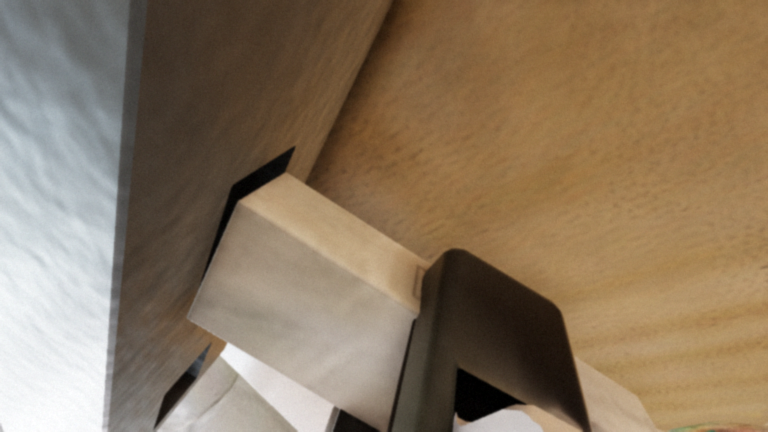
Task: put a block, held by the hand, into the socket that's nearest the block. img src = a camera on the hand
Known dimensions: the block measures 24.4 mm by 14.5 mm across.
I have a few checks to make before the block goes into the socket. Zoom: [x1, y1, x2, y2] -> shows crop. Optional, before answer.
[70, 50, 440, 420]
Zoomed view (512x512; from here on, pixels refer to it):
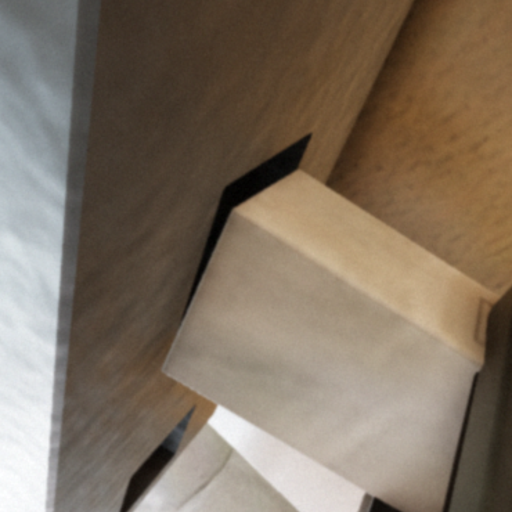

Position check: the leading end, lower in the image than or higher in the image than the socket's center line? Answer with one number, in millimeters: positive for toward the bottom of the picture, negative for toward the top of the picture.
+3.6

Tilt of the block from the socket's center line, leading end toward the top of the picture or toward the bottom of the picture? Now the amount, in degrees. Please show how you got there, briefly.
Leading end at [230, 266]
30 mm back along its center line: [444, 398]
If it were straight, that would be at [442, 403]
The difference has a component of 5.6 px toward the top of the picture
At about 8.62 px/mm, that's 5.6 / 8.62 = 0.6 mm
Its back end leans asin(0.6 / 30) = 1° that way, so its leading end points toward the bottom of the picture
=> down, 1°

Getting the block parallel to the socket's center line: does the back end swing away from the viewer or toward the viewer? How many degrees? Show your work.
Leading end at [230, 266]
30 mm back along its center line: [444, 398]
If it were straight, that would be at [442, 403]
The difference has a component of 1.0 px away from the viewer
At about 2.12 px/mm, that's 1.0 / 2.12 = 0.5 mm
Its back end leans asin(0.5 / 30) = 1° that way, so its leading end points toward the viewer
=> toward, 1°

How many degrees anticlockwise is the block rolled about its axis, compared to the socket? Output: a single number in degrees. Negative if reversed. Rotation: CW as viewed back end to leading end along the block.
-9

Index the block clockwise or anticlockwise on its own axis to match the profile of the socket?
anticlockwise

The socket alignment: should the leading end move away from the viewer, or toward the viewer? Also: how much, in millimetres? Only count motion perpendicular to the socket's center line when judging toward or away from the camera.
away, 2.2 mm
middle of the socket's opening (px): [243, 238]
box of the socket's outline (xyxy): [173, 130, 313, 344]
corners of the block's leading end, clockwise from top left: [230, 207], [298, 167], [230, 305], [158, 371]
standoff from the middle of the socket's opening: 1.5 mm
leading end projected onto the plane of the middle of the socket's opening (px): [220, 259]
